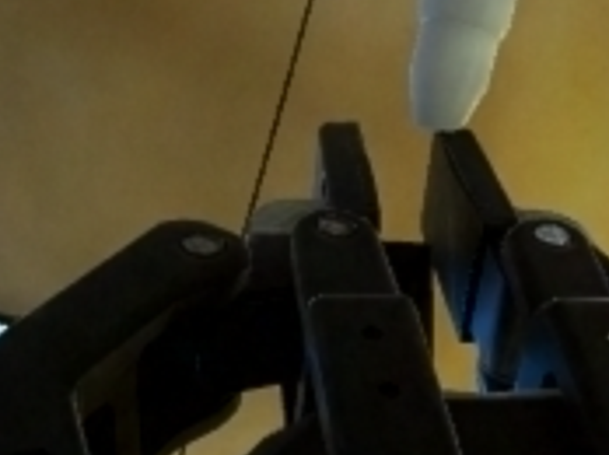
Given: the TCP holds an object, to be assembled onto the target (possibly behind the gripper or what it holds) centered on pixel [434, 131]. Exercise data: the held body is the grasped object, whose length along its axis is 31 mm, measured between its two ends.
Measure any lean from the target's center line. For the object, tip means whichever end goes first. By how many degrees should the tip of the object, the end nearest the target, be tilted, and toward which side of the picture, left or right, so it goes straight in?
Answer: 12° to the right
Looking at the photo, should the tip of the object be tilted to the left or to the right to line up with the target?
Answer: To the right.
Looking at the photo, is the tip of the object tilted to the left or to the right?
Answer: To the left.
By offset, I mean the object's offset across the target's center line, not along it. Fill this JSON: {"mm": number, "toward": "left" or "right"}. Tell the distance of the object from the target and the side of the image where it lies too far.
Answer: {"mm": 2.7, "toward": "left"}
